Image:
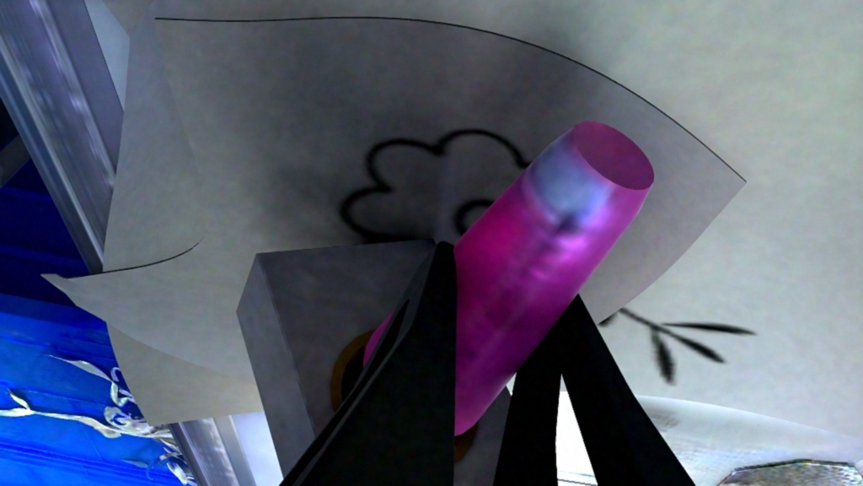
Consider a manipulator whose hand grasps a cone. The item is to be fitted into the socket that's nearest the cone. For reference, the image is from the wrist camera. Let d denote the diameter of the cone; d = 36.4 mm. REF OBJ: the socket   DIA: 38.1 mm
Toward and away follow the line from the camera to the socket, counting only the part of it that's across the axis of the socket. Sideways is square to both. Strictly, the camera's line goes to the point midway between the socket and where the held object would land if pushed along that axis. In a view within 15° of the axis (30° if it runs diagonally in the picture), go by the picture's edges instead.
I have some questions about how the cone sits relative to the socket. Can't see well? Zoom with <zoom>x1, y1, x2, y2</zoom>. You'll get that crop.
<zoom>210, 6, 690, 486</zoom>
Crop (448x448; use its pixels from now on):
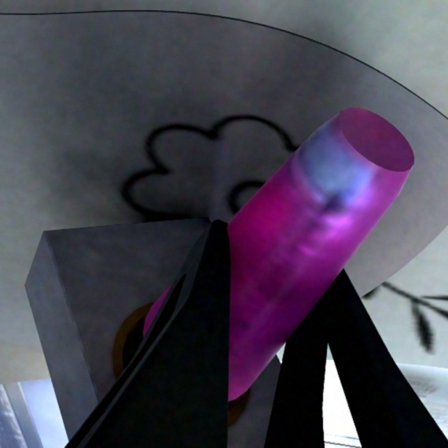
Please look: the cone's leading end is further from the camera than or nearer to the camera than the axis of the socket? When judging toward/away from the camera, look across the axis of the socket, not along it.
further
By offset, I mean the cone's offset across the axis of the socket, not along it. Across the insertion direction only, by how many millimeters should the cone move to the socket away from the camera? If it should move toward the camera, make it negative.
-2.9 mm
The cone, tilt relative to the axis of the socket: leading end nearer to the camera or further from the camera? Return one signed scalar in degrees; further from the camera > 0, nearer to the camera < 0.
0
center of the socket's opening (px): (184, 364)
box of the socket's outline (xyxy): [122, 308, 241, 427]
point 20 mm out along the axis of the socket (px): (211, 332)
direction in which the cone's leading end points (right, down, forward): [-0.40, 0.61, 0.69]
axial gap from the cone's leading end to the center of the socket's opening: 10.1 mm
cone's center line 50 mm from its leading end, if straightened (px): (287, 242)
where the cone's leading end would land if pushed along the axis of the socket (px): (189, 358)
